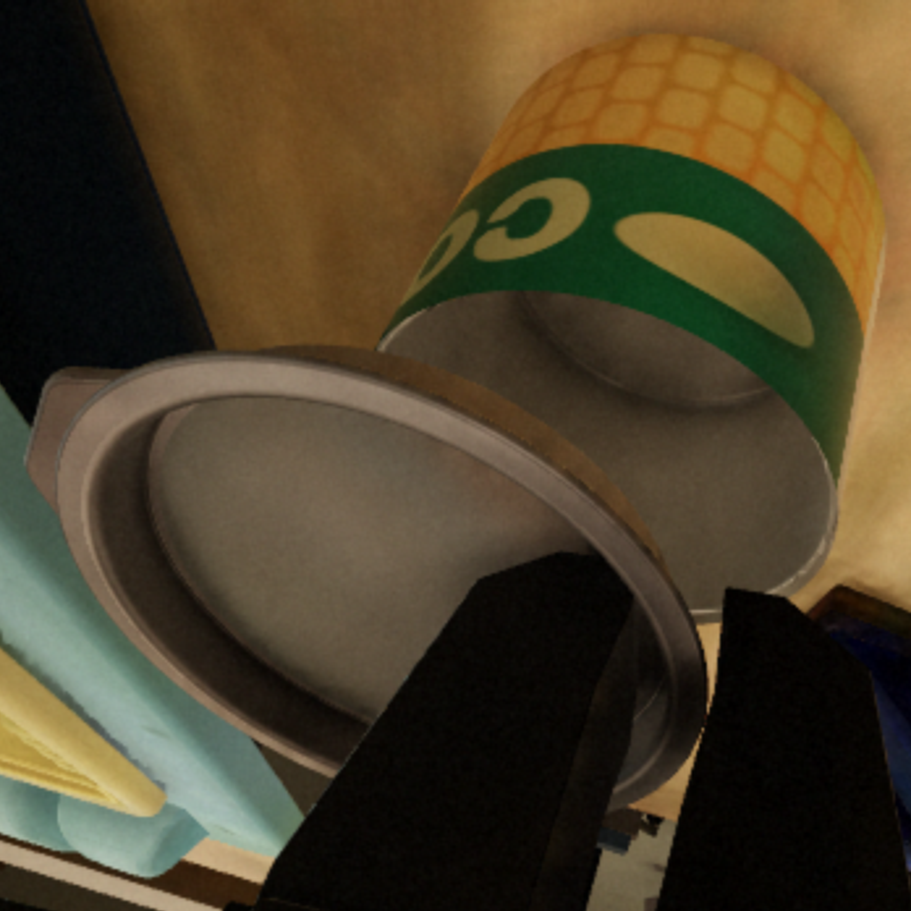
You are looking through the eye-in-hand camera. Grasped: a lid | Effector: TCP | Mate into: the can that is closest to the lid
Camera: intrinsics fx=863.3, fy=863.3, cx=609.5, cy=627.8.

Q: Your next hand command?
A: Swing the lid's rear end 10° away from the camera, pivoting on its leading end. Shift the lid 14.8 mm right and 11.8 mm away from the camera. Then push it straight in.
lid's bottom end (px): (417, 589)
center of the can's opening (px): (594, 484)
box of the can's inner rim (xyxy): [374, 289, 828, 611]
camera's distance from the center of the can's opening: 11.9 cm
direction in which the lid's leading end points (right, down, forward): [0.23, -0.75, 0.62]
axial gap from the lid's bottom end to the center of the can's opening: 30.2 mm
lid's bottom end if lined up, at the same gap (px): (525, 678)
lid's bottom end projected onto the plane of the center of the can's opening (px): (508, 384)
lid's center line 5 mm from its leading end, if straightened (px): (399, 629)
